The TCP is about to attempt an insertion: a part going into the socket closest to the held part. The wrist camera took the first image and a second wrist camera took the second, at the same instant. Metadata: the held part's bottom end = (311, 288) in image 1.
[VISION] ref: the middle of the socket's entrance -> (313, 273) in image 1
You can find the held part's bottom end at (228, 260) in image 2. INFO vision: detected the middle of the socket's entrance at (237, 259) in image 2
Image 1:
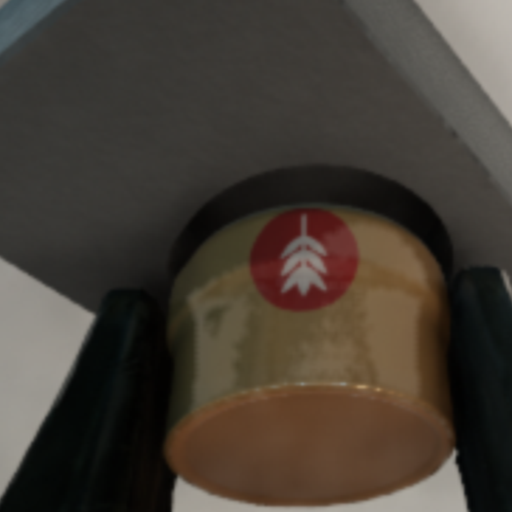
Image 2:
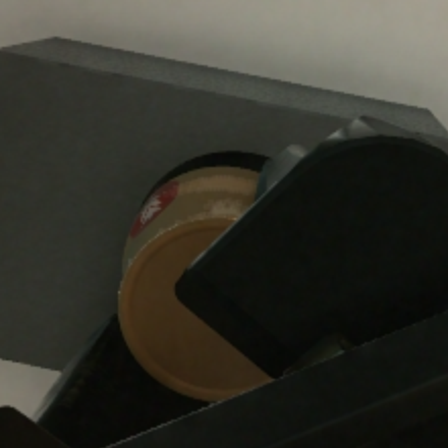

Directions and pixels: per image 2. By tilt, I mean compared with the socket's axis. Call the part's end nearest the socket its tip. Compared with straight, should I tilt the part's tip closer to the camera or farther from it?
Farther from the camera.
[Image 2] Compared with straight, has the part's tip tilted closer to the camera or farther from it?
Closer to the camera.
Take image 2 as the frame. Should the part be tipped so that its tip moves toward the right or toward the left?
Its tip should move toward the right.
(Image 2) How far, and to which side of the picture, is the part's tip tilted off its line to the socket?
4° to the left
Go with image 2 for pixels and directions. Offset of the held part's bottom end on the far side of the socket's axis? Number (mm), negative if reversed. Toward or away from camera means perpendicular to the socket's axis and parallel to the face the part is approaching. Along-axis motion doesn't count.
-1
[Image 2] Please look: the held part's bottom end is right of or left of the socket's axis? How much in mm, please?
2 mm left
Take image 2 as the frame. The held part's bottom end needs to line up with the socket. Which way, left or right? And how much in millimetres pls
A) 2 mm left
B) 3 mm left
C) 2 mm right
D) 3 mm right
C
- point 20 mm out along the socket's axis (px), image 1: (316, 410)
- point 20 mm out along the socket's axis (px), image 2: (225, 298)
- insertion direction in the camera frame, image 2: [0.10, -0.27, 0.96]
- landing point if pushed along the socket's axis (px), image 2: (230, 254)
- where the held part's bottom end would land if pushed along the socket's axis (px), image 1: (310, 266)
